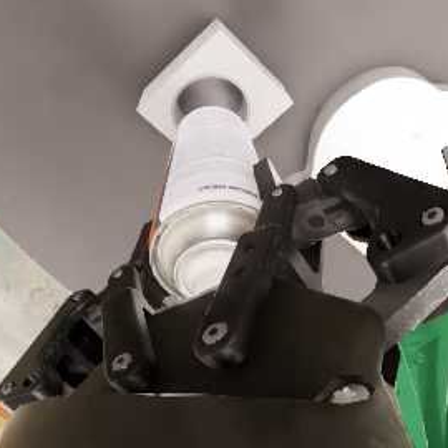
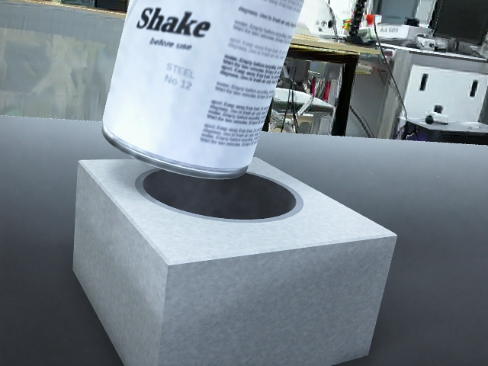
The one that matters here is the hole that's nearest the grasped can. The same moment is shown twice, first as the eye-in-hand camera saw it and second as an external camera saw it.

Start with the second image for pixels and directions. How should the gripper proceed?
Tilt the grasped can's back end 9.3° to the left, pivoting on its leading end. Move the grasped can 17 mm to the right and 5 mm toward the viewer. Then push it straight in.
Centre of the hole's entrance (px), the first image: (211, 111)
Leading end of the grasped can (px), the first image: (212, 140)
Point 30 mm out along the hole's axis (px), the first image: (212, 129)
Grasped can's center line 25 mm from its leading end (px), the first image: (212, 152)
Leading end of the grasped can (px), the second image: (176, 148)
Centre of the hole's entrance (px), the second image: (220, 189)
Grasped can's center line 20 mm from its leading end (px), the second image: (191, 93)
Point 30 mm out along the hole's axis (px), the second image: (231, 104)
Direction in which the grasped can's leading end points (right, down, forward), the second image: [-0.30, 0.90, 0.31]
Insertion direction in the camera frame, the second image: [-0.14, 0.94, 0.30]
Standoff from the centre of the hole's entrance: 11 mm
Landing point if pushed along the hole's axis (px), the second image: (172, 179)
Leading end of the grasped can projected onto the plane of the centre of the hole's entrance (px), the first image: (211, 133)
